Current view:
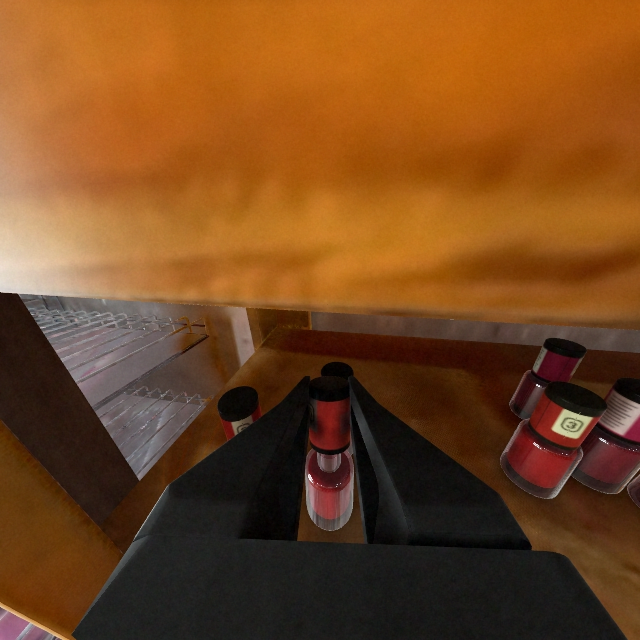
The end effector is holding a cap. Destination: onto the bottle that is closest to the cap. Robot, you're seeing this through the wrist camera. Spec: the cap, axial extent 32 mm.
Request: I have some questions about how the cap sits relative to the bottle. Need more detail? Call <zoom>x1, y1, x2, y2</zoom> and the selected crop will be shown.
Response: <zoom>240, 330, 390, 480</zoom>
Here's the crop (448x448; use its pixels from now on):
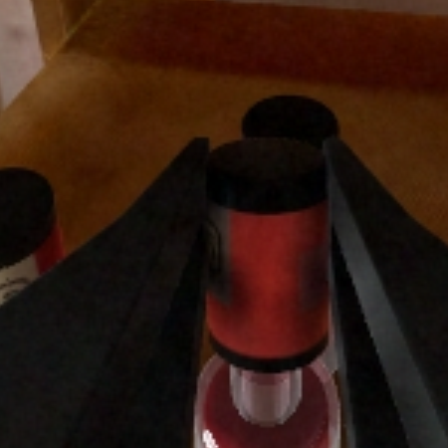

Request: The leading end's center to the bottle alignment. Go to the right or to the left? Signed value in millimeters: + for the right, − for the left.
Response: -1

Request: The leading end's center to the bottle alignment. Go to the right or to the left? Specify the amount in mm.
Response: Left, 1 mm

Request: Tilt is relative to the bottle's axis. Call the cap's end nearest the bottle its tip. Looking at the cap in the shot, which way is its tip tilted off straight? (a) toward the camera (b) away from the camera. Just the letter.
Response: a

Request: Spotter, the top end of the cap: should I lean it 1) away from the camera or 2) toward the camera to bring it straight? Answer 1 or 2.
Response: 2

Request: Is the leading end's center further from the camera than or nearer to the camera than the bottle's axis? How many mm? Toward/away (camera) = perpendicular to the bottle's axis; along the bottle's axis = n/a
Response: 0 mm
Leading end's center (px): (268, 330)
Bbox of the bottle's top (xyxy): [229, 315, 301, 385]
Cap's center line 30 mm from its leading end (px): (266, 166)
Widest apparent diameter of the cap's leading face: 121 px
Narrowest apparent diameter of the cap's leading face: 78 px
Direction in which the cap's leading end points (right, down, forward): [0.01, 1.00, 0.06]
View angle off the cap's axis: 56.4°
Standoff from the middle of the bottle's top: 4 mm
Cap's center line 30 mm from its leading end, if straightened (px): (266, 202)
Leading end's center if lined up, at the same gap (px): (265, 332)
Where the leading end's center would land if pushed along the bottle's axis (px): (268, 347)
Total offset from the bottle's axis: 1 mm
